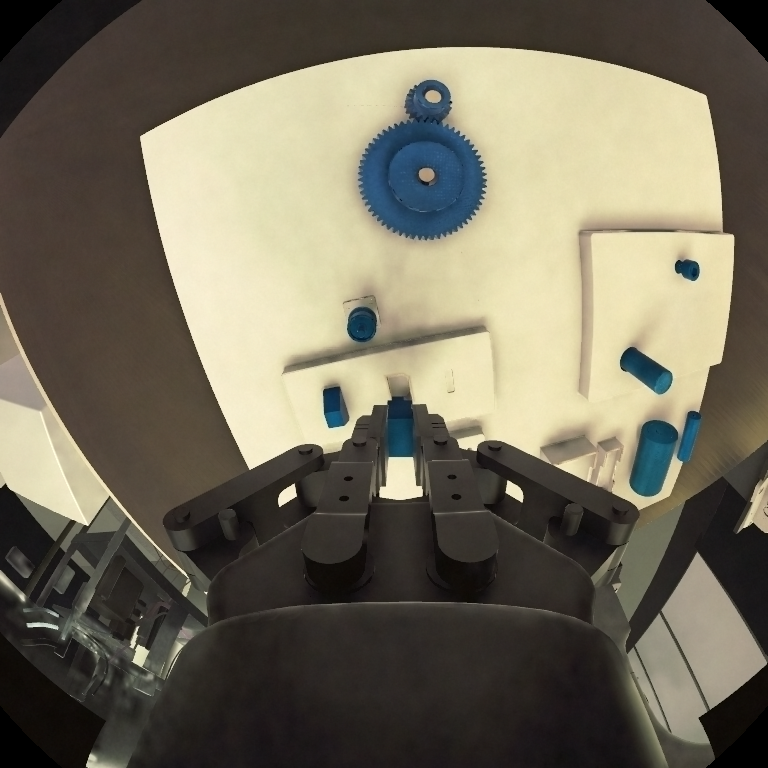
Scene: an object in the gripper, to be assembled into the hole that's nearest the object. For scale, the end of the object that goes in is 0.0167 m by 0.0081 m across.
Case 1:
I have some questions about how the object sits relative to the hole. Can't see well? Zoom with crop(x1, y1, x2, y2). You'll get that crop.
crop(350, 340, 450, 440)
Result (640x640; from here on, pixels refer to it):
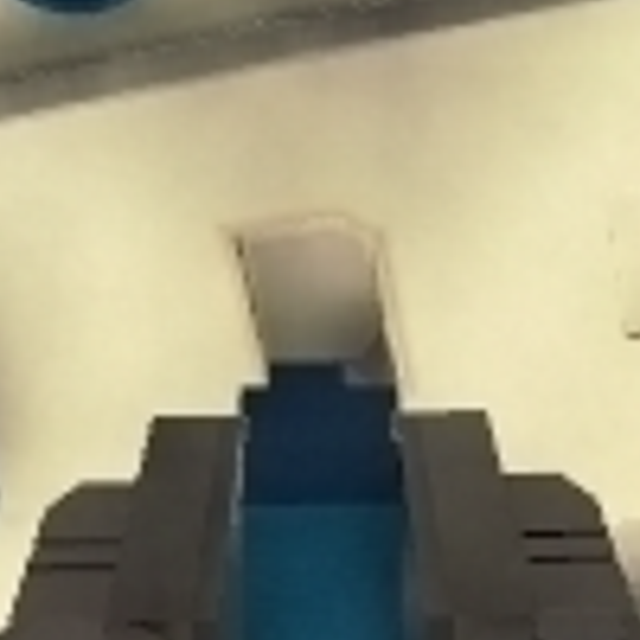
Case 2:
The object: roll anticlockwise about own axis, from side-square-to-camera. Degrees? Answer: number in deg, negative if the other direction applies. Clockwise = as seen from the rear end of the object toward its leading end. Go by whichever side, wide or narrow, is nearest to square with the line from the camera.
0
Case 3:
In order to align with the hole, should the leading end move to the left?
No
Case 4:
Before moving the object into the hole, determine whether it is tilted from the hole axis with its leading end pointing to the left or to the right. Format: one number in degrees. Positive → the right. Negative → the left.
4
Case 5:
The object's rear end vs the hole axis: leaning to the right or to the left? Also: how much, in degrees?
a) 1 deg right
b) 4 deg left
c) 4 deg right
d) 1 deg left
b
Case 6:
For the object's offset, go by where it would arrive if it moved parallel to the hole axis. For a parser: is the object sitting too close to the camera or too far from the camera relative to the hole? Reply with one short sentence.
It is too far from the camera.
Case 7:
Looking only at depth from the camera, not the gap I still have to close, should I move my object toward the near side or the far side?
Toward the near side.
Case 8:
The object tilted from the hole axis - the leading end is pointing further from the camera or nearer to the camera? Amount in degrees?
2 deg further
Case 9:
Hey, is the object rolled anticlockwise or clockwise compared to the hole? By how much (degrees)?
10 deg clockwise
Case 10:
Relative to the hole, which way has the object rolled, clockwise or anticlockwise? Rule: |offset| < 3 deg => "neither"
Clockwise
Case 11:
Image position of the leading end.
x=320, y=452
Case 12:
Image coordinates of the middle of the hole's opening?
x=321, y=325
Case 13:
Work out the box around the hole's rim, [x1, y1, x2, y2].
[237, 219, 397, 430]
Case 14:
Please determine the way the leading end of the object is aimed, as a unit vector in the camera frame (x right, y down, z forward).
[0.03, -0.42, 0.91]
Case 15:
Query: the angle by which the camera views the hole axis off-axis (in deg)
28
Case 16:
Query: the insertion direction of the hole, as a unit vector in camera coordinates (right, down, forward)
[-0.04, -0.44, 0.90]
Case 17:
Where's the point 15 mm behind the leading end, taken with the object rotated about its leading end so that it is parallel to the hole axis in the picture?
x=337, y=554
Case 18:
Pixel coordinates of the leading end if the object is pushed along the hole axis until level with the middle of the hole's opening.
x=303, y=352
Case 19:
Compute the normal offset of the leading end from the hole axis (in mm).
3.0
